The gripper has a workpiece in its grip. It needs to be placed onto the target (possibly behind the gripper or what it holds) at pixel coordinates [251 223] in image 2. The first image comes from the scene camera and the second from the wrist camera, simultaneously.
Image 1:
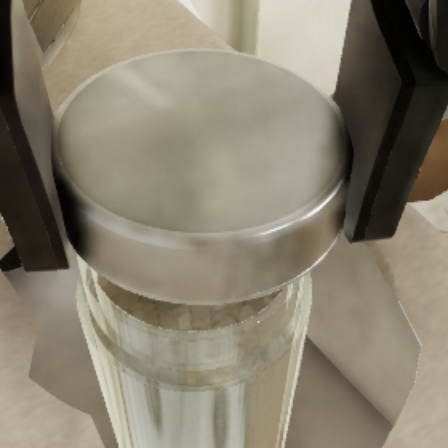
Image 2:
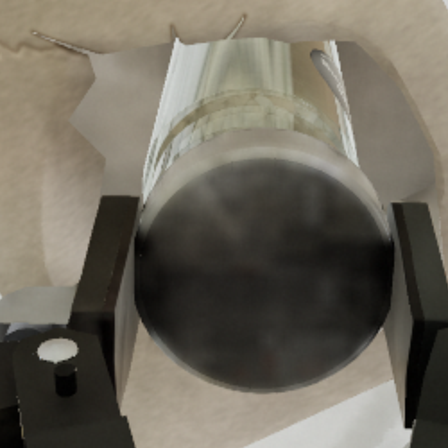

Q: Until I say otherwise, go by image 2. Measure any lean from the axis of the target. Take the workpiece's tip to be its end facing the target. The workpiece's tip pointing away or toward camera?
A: away
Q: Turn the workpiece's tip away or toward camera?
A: toward
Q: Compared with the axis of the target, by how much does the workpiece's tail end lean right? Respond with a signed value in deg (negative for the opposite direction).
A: 1
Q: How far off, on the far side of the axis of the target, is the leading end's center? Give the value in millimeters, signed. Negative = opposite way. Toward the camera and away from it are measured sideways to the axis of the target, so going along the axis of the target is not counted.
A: -0.4
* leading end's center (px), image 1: (205, 198)
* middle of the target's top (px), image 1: (194, 240)
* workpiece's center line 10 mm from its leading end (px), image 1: (204, 147)
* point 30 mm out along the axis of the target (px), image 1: (187, 107)
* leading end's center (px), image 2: (263, 248)
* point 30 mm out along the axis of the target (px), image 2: (249, 311)
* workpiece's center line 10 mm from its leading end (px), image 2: (263, 270)
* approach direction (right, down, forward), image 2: [-0.02, -0.43, 0.90]
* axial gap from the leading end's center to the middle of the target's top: 10.2 mm
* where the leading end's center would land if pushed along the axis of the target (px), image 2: (263, 221)
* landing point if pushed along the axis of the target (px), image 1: (206, 236)
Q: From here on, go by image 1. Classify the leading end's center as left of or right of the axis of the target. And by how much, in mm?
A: 2.1 mm right
